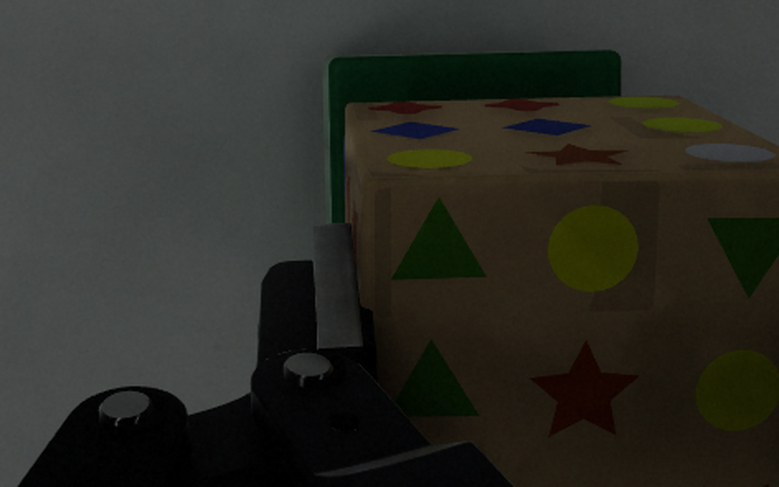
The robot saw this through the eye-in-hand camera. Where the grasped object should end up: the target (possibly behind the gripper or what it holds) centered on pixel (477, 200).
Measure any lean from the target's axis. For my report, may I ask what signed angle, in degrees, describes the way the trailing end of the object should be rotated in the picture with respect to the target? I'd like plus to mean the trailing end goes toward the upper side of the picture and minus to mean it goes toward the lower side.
+7°

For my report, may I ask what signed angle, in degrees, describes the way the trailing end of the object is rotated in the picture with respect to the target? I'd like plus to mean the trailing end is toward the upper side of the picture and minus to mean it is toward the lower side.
-7°

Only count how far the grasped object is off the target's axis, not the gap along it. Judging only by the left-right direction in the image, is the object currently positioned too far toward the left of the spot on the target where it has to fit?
No

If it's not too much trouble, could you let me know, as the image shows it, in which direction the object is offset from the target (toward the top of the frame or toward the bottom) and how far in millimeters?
Toward the bottom of the frame, 8.5 mm
